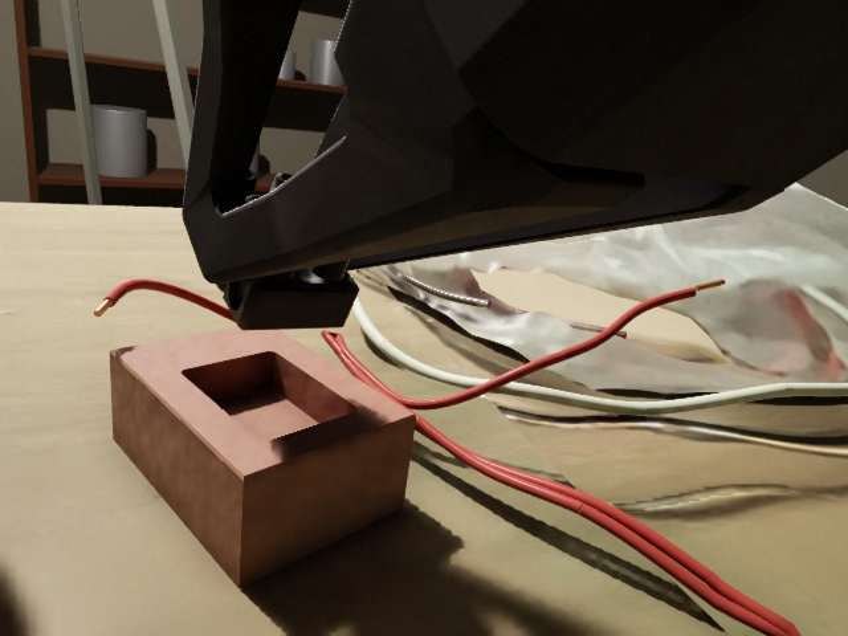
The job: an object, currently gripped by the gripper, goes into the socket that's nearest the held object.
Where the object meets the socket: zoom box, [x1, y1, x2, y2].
[50, 230, 400, 580]
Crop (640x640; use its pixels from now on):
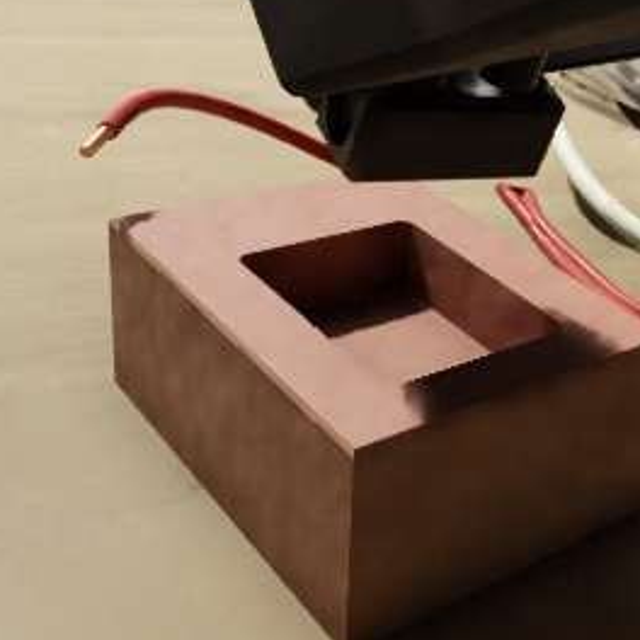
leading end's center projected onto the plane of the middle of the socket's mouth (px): x=380, y=302
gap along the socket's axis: 24.7 mm
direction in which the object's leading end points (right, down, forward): [-0.39, 0.78, 0.49]
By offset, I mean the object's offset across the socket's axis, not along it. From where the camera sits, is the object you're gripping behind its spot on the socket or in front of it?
In front
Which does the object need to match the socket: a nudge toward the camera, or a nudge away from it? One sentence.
It needs a nudge away from the camera.
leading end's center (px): x=390, y=91
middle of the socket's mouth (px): x=397, y=291
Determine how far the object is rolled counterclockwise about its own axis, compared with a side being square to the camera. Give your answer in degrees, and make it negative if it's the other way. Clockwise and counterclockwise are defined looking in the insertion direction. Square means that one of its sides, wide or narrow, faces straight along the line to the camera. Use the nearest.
31
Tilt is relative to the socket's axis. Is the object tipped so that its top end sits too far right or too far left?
right
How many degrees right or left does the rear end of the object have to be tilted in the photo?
13° left.
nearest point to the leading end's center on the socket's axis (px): x=408, y=85
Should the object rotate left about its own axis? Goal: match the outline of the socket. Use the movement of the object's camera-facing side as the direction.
no
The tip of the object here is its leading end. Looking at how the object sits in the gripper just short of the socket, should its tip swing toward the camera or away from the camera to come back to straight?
Its tip should swing 14° toward the camera.
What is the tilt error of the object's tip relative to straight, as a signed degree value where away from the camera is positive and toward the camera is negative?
+14°
